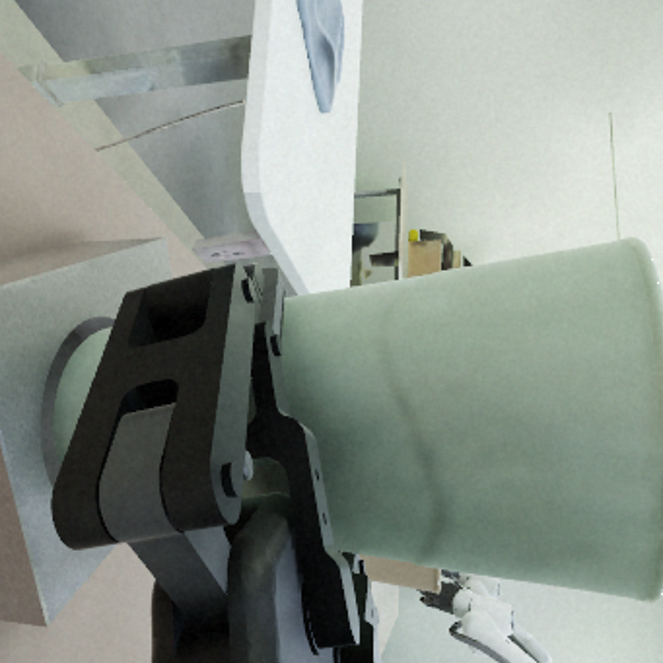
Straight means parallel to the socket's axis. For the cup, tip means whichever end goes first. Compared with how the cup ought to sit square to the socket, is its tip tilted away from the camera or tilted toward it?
Away from the camera

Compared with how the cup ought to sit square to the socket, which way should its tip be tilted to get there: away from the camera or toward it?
Toward it

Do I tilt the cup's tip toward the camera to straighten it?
Yes.

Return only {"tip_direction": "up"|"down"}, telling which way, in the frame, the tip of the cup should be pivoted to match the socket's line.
{"tip_direction": "up"}
